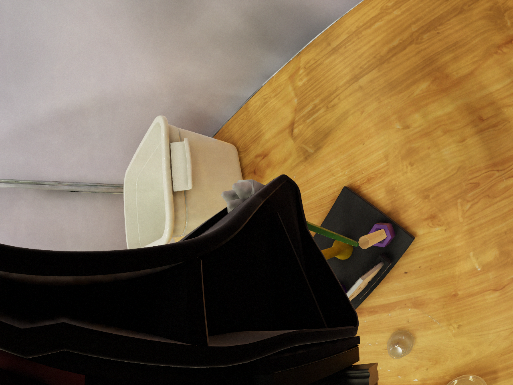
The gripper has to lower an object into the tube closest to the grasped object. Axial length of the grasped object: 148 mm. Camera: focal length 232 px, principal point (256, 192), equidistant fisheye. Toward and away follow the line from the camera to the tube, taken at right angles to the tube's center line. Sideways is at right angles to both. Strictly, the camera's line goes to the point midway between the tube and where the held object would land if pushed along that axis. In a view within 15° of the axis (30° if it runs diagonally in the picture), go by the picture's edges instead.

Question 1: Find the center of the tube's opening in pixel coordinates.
(364, 242)
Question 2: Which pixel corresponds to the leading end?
(357, 244)
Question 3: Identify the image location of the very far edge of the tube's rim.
(359, 244)
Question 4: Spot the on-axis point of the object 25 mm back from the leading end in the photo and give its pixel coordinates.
(346, 240)
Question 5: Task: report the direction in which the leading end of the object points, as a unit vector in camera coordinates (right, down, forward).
[0.71, 0.32, 0.63]
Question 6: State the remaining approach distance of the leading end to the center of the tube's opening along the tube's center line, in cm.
Hard to tell from this far: roughly 0.80 to 3.20 cm. A closer look would help.
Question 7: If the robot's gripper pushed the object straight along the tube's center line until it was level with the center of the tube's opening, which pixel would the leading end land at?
(362, 242)
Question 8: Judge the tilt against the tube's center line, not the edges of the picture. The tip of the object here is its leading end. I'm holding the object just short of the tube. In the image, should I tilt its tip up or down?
Up
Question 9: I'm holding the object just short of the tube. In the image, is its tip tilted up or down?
Down
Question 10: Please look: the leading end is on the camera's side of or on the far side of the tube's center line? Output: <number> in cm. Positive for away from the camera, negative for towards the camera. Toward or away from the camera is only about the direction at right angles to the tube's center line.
0.14
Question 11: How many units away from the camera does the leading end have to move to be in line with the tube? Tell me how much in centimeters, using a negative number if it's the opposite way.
-0.14
